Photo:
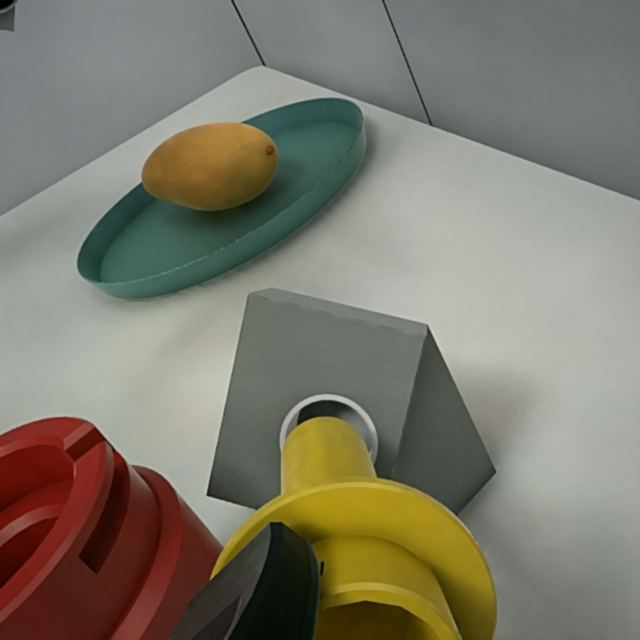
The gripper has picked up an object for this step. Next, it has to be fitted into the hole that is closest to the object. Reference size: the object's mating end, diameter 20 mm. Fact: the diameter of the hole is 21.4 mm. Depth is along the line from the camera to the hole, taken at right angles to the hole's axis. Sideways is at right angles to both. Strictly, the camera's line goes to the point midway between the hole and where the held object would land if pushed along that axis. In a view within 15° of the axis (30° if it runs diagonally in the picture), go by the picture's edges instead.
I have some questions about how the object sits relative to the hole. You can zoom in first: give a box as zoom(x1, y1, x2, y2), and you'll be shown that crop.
zoom(120, 330, 410, 620)
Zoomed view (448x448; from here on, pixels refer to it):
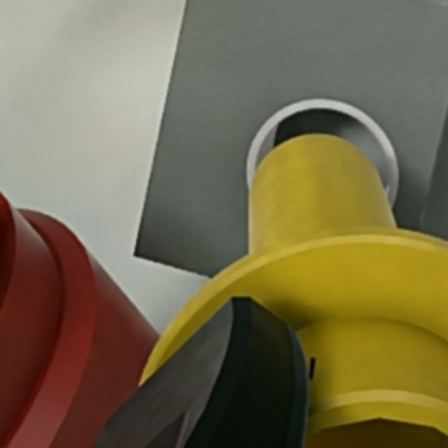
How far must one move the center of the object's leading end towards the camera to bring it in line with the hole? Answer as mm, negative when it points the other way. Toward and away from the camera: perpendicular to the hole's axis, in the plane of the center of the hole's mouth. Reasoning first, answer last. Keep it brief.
Leading end at (315, 196), hole at (321, 174)
Gap along the axis ≈ 8.6 mm
Pushed straight in, it lands at (323, 181)
Its miss has a component of 4.3 px farther from the camera
Scale that way ≈ 6.14 px/mm
Offset = 4.3 / 6.14 = 0.7 mm
Answer: +0.7
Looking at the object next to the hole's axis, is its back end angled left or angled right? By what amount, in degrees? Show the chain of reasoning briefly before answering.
Leading end at (315, 196)
50 mm back along its center line: (344, 368)
If it were straight, that would be at (244, 331)
The difference has a component of 106.5 px right
At about 9.6 px/mm, that's 106.5 / 9.6 = 11.1 mm
Its back end leans asin(11.1 / 50) = 13° that way, so its leading end points left
Answer: Right, 13 deg
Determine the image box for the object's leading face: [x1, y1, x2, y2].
[249, 132, 382, 259]
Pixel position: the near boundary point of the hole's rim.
(353, 116)
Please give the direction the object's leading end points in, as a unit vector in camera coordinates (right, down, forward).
[-0.05, -0.17, 0.98]
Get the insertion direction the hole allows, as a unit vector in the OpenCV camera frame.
[0.16, -0.10, 0.98]
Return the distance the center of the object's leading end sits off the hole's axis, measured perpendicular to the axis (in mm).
1.0 mm
